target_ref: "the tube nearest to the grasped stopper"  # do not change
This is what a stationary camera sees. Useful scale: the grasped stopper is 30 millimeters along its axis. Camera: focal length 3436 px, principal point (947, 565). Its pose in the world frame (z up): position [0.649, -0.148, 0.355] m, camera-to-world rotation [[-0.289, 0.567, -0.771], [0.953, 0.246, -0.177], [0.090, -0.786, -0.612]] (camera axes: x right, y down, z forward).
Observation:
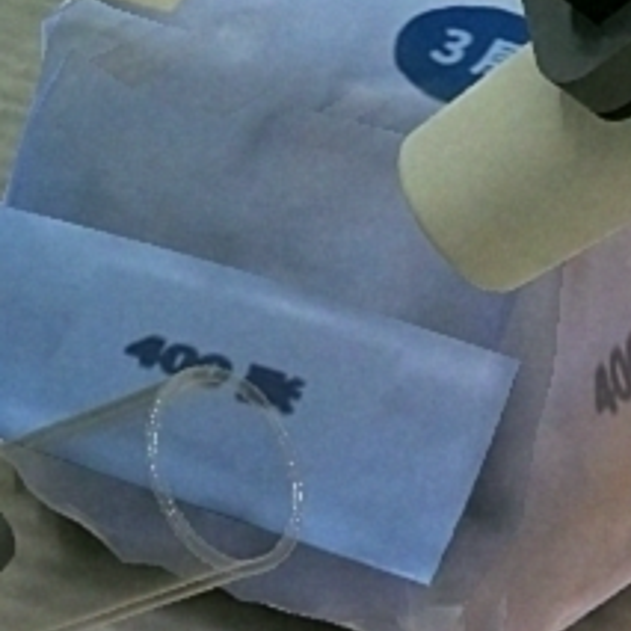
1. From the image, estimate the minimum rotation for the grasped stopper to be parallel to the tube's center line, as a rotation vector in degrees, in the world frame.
[-7, 7, -10]

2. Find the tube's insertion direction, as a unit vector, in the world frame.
[0.00, -0.82, -0.58]

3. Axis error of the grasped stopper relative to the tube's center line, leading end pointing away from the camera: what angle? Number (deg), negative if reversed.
-9

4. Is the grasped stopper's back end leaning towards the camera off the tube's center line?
no

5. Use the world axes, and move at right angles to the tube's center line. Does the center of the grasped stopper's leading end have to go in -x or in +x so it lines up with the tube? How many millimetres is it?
4.8 mm +x

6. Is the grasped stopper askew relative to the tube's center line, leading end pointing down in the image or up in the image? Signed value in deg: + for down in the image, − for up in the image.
11

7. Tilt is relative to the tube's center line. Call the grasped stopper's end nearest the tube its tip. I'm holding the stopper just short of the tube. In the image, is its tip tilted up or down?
Down

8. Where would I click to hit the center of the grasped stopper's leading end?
(455, 216)

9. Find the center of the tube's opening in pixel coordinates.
(231, 468)

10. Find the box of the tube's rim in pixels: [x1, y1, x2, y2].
[162, 377, 297, 559]

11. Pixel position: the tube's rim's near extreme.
(172, 493)

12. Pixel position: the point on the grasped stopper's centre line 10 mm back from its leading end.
(541, 159)

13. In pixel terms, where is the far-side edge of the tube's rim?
(288, 444)

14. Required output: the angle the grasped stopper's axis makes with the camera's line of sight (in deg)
64

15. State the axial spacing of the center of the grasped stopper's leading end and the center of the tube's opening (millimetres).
34.4

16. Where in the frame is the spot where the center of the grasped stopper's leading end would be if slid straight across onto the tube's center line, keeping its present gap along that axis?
(512, 364)

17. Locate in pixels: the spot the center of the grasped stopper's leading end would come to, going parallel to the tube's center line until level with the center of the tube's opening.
(176, 329)

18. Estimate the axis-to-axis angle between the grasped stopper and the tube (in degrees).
14
